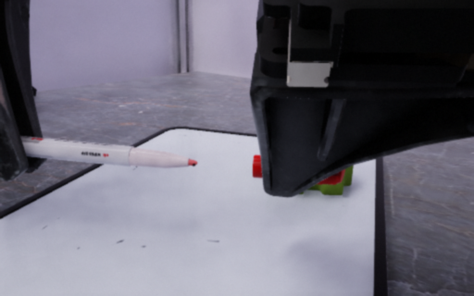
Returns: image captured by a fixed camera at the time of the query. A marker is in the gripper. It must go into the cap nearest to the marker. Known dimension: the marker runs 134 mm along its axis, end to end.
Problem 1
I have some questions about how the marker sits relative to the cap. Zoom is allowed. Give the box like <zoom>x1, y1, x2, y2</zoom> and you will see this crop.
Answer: <zoom>120, 50, 310, 240</zoom>
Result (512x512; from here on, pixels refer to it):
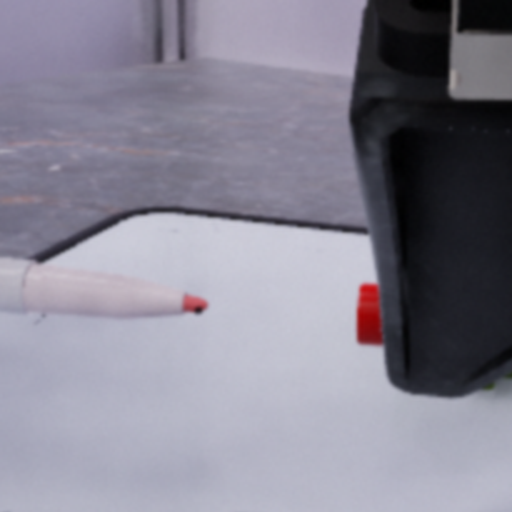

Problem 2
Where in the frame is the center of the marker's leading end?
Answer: (208, 306)

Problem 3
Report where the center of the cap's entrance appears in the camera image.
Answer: (360, 313)

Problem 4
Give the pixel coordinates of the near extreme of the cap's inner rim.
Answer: (357, 313)

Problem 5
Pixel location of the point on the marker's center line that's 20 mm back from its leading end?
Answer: (100, 295)

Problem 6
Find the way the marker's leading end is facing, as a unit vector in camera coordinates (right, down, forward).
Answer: [0.99, 0.09, -0.11]

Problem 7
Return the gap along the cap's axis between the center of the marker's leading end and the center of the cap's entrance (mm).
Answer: 27.8

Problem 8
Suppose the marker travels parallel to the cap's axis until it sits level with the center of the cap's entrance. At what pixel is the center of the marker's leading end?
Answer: (362, 314)

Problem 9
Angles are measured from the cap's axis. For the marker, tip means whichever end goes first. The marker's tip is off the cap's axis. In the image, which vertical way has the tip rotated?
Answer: Down

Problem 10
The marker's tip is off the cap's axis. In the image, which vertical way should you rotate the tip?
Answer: Up

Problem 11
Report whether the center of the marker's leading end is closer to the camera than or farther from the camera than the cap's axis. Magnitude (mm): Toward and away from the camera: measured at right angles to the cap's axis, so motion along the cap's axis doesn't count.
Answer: Unclear from this view: probably between 1.0 mm closer and 18.0 mm farther. A closer look or another angle would help.

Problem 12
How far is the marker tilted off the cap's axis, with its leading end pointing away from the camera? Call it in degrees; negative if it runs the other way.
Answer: 1.7
